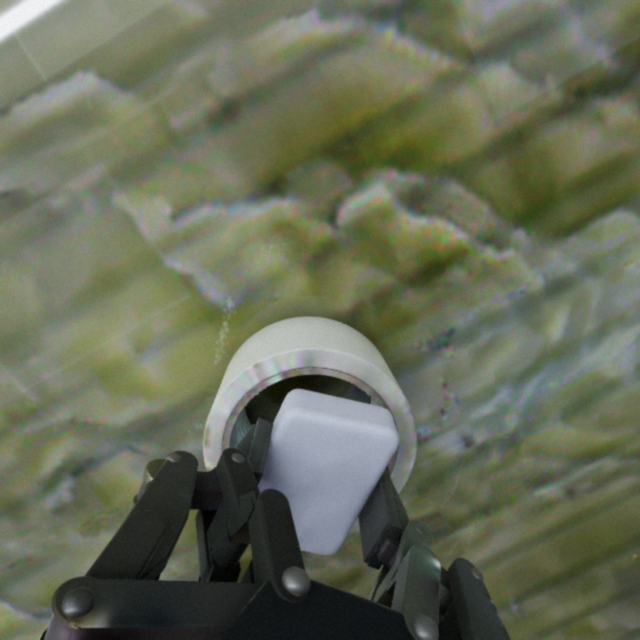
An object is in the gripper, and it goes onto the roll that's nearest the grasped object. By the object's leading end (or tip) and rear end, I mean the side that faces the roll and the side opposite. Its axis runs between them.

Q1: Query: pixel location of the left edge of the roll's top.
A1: (203, 459)
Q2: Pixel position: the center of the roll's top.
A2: (311, 450)
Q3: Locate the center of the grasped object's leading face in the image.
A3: (313, 456)
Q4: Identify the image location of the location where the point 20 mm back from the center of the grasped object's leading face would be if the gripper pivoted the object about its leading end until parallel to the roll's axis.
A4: (316, 484)
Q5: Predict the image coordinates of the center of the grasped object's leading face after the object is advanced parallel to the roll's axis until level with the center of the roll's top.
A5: (313, 451)
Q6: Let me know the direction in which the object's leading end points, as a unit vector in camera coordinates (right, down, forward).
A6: [0.00, -0.27, 0.96]
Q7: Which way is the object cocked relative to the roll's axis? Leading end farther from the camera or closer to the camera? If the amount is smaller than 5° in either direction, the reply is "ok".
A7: ok
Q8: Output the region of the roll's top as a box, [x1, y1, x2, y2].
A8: [203, 348, 417, 539]
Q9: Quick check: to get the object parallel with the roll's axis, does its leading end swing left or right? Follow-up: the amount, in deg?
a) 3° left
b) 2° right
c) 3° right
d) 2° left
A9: a
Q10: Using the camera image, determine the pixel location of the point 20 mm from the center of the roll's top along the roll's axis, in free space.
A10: (313, 476)
